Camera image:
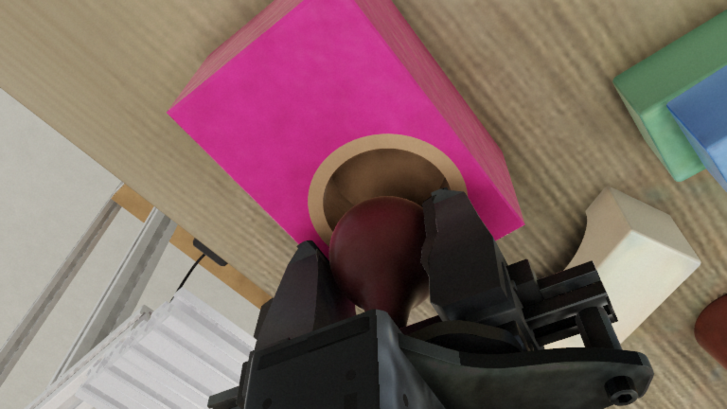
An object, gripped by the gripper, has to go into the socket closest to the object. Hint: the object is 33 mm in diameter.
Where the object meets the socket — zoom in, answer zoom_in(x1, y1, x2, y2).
zoom_in(230, 70, 530, 370)
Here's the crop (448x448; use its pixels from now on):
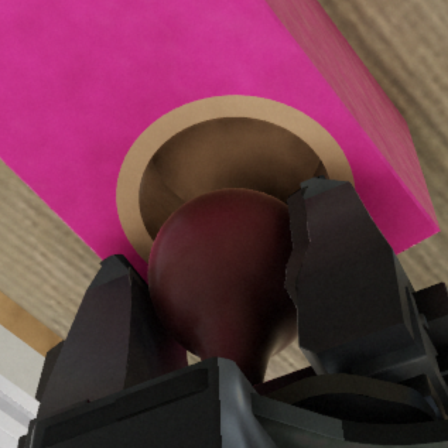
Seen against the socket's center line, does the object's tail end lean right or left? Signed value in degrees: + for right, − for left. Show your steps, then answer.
Leading end at [234, 248]
30 mm back along its center line: [235, 348]
If it were straight, that would be at [233, 350]
The difference has a component of 1.8 px right
At about 5.87 px/mm, that's 1.8 / 5.87 = 0.3 mm
Its tail end leans asin(0.3 / 30) = 1° that way, so its leading end points left
So: +1
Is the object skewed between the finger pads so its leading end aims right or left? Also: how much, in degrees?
0°
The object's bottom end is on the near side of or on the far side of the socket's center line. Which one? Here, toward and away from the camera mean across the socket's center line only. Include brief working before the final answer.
Leading end at [234, 248], socket at [235, 202]
Gap along the axis ≈ 2.9 mm
Pushed straight in, it lands at [234, 239]
Its miss has a component of 36.6 px to the far side
Scale that way ≈ 4.19 px/mm
Offset = 36.6 / 4.19 = 8.7 mm
So: Far side
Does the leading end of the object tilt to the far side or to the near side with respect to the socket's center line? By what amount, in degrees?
Far side, 1°
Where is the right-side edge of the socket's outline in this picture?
[332, 204]
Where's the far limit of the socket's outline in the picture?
[234, 279]
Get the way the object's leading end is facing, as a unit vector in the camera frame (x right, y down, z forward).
[0.03, -0.53, 0.85]
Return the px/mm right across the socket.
5.1
